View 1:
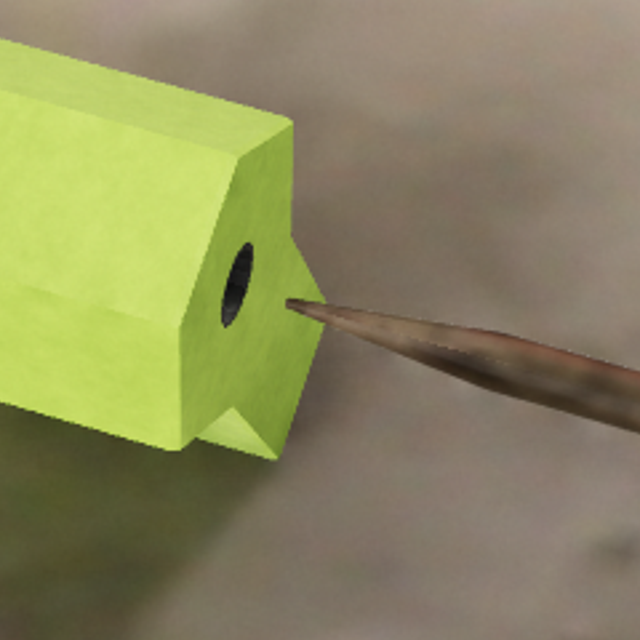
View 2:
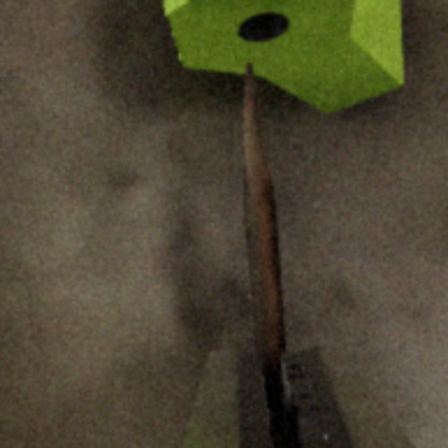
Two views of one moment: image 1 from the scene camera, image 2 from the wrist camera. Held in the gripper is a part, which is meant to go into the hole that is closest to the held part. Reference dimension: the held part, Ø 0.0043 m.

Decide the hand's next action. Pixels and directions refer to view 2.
Shift the part 2 mm right and 2 mm away from the camera. Then push it straight in.
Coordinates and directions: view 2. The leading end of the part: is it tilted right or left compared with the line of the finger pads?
Left
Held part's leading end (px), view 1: x=286, y=302
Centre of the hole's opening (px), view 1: x=237, y=284
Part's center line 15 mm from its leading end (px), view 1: x=482, y=358
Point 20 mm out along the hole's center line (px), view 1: x=496, y=357
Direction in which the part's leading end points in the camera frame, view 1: [-0.95, -0.26, 0.17]
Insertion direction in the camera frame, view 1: [-0.95, -0.26, 0.16]
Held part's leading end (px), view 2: x=248, y=64
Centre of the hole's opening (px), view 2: x=263, y=27
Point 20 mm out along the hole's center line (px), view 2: x=277, y=200
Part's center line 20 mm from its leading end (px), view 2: x=261, y=236
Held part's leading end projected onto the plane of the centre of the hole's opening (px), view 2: x=245, y=21
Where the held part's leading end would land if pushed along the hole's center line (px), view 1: x=226, y=285
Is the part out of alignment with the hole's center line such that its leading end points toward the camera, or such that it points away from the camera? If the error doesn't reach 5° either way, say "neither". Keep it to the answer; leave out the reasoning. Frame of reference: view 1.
neither
